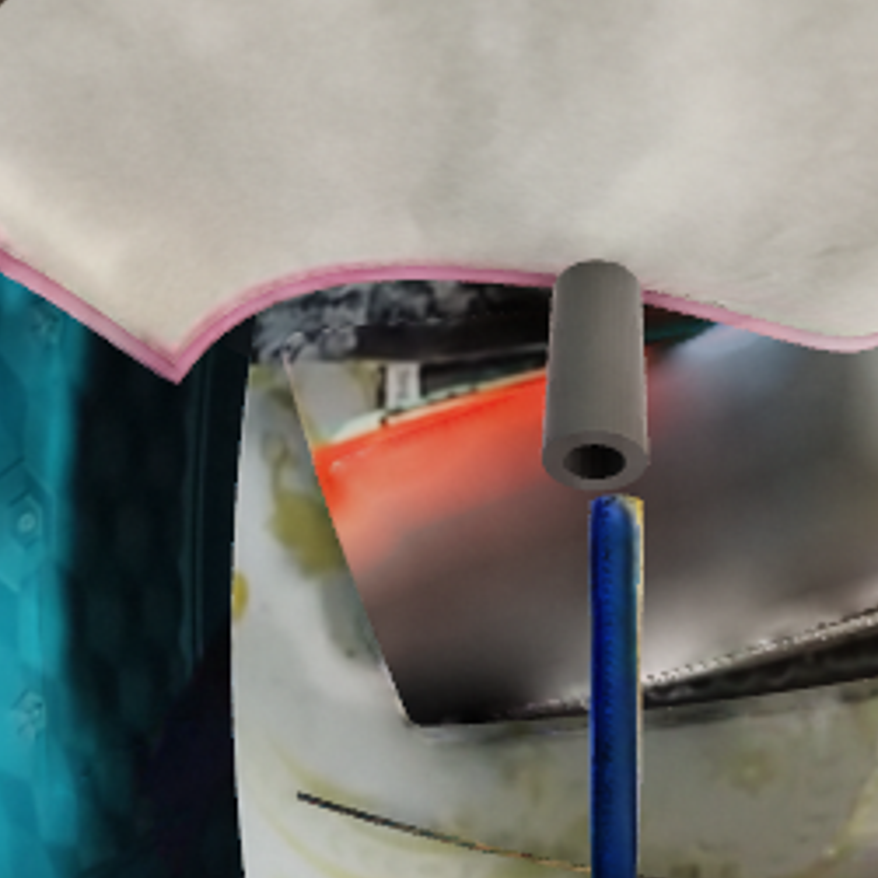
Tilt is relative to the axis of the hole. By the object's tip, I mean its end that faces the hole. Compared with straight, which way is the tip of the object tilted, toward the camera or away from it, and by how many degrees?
Toward the camera, 11°

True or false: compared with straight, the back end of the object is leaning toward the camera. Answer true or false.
false

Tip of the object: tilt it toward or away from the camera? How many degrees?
Away, 11°

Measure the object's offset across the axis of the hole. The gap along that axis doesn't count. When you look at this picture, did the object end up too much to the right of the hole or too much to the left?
right

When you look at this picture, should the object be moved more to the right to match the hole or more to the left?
left

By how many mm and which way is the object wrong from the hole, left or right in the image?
3 mm right
